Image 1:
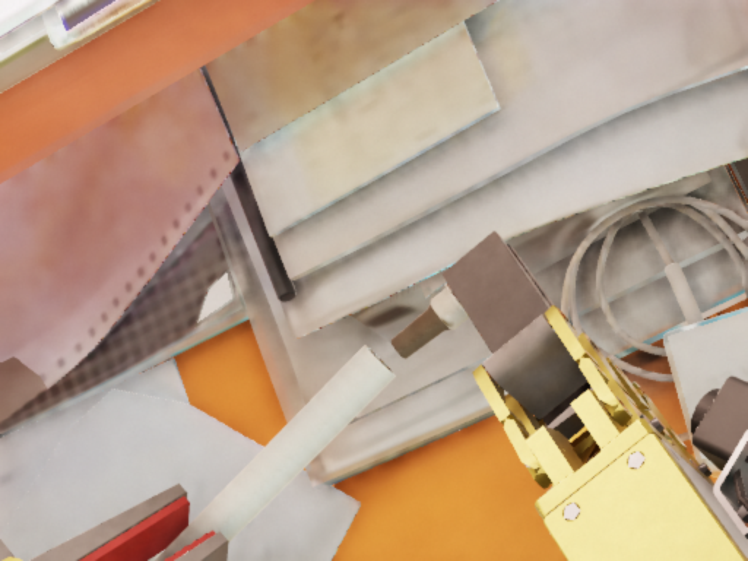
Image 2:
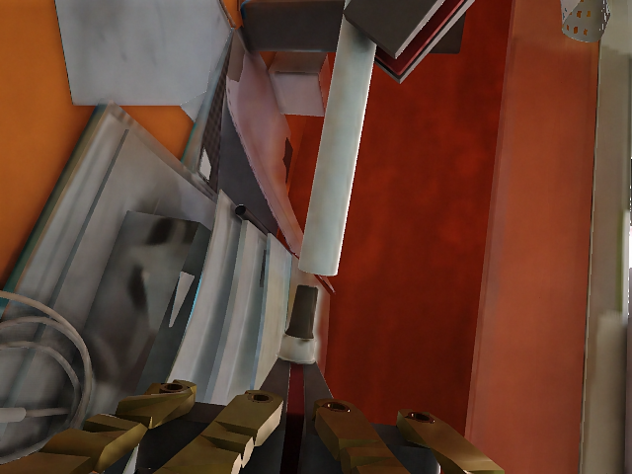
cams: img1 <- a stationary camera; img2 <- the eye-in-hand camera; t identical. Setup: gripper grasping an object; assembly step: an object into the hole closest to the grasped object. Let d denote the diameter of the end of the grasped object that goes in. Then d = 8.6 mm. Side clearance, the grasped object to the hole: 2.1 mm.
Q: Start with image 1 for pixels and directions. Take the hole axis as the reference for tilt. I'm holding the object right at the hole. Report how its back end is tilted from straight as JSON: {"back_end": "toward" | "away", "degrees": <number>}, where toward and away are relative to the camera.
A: {"back_end": "toward", "degrees": 5}
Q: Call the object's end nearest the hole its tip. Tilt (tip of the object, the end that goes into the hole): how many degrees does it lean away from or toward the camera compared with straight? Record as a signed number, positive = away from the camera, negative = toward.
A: 5°
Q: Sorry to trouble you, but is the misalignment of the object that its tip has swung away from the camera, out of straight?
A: Yes
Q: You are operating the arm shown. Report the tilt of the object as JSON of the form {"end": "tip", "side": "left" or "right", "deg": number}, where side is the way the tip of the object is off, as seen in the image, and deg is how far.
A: {"end": "tip", "side": "left", "deg": 7}
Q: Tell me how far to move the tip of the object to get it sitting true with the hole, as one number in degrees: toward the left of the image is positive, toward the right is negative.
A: -7°
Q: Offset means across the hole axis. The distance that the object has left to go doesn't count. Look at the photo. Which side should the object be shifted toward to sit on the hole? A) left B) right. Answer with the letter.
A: A
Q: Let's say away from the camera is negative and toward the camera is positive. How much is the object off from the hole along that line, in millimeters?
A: -2 mm
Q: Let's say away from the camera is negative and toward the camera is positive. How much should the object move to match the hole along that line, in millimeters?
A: +2 mm
